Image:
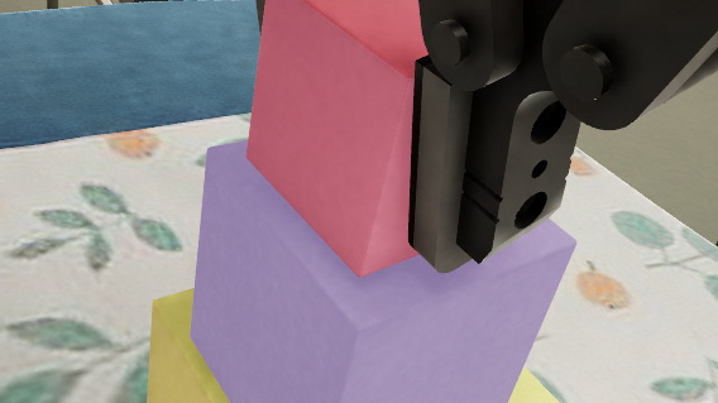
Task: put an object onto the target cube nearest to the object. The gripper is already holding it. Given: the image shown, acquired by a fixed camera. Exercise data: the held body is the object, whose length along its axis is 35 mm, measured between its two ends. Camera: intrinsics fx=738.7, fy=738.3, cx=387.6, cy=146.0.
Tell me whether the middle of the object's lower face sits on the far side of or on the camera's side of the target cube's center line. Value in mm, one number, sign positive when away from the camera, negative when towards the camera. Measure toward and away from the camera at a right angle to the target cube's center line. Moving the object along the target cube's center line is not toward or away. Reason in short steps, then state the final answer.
Leading end at (378, 189), target cube at (391, 193)
Gap along the axis ≈ 2.6 mm
Pushed straight on, it lands at (375, 201)
Its miss has a component of 11.3 px towards the camera
Scale that way ≈ 3.13 px/mm
Offset = 11.3 / 3.13 = 3.6 mm
Answer: -3.6
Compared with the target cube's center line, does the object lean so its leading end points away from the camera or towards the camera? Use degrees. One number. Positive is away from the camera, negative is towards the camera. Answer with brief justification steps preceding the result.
If it were straight, the object would be seen about 56° from end-on
It's seen about 55° from end-on
Its upper end leans 56 - 55 = 1° towards the camera, so its leading end points away from the camera
Answer: 1
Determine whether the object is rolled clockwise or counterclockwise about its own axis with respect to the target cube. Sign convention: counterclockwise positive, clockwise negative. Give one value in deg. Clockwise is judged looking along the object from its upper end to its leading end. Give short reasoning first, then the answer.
Across its leading end, its midline runs from (323, 139) to (441, 247)
Matched to the target cube, that would run from (326, 138) to (438, 248)
So it's rolled about 2° counterclockwise
Answer: 2
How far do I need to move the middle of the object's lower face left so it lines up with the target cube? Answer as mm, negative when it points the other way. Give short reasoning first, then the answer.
Leading end at (378, 189), target cube at (391, 193)
Gap along the axis ≈ 2.6 mm
Pushed straight on, it lands at (375, 201)
Its miss has a component of 14.2 px left
Scale that way ≈ 5.49 px/mm
Offset = 14.2 / 5.49 = 2.6 mm
Answer: -2.6
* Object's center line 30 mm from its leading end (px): (415, 36)
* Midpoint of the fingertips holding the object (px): (394, 141)
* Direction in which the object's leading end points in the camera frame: [-0.20, 0.83, 0.52]
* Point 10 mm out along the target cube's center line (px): (403, 148)
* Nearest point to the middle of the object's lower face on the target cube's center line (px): (394, 182)
